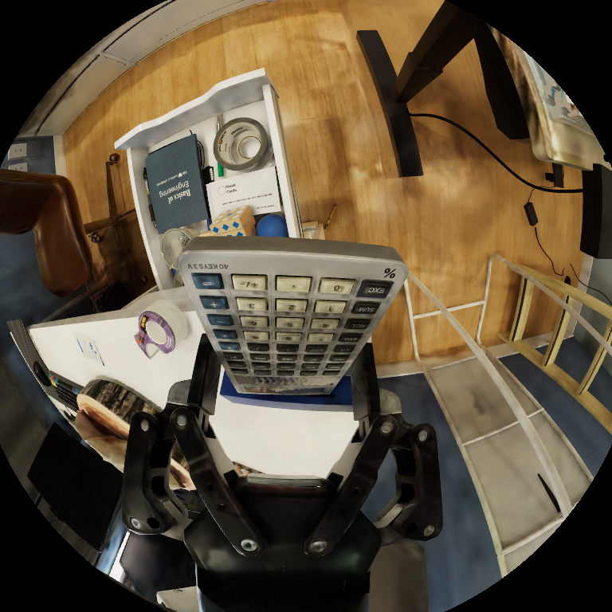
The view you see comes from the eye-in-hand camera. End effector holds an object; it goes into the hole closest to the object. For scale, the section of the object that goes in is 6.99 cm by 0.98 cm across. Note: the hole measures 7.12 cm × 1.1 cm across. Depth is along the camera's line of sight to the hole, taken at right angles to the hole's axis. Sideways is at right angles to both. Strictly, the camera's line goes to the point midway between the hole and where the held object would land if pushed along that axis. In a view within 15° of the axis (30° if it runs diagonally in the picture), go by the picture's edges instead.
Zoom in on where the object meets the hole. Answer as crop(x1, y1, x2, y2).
crop(110, 210, 360, 460)
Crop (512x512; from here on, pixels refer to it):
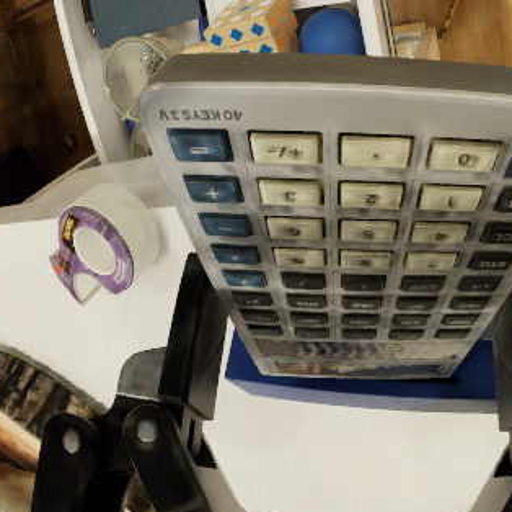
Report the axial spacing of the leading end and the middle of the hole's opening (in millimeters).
5.5
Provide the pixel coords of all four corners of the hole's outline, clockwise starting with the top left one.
(283,344), (463,356), (462,383), (278,370)
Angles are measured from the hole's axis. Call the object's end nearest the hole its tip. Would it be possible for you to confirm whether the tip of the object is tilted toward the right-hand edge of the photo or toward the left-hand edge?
It is tilted toward the left-hand edge.
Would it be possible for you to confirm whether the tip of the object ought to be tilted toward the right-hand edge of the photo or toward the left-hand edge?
It ought to be tilted toward the right-hand edge.
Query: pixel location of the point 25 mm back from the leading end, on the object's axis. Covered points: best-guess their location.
(357,345)
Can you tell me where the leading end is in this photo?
(355,366)
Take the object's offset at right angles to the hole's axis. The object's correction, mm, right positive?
4.8 mm
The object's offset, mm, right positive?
-4.8 mm
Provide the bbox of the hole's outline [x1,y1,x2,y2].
[278, 344, 463, 383]
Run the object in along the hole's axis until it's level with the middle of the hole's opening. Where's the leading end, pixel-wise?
(357,370)
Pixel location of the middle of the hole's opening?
(369,365)
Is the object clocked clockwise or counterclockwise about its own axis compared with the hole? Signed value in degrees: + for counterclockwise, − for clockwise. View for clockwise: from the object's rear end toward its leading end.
6
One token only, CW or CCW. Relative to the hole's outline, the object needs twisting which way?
CW
